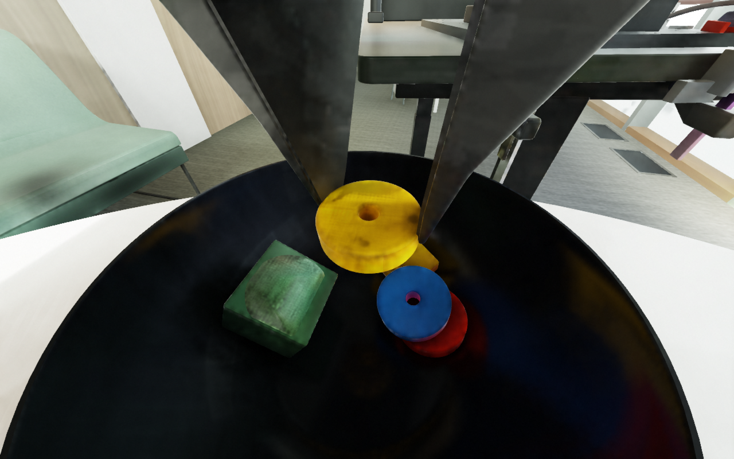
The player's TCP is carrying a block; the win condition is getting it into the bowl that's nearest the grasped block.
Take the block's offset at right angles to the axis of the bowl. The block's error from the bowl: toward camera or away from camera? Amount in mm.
Away from camera, 9.2 mm.
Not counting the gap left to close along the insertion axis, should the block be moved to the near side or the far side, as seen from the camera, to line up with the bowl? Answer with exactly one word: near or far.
near
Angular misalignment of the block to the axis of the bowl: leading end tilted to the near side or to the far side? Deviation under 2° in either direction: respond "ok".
Far side
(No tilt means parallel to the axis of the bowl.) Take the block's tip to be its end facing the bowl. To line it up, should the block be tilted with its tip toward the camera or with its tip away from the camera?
Tilt it 6.1° with its tip toward the camera.
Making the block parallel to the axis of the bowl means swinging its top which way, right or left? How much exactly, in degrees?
Right, 1.9°
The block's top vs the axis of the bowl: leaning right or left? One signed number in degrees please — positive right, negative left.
-1.9
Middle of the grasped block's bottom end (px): [369, 231]
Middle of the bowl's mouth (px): [359, 257]
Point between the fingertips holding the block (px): [375, 221]
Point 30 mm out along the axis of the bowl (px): [357, 184]
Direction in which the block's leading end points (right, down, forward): [0.03, 0.65, 0.76]
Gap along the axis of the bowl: 3.7 mm
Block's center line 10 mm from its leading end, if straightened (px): [369, 210]
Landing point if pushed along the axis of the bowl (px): [369, 239]
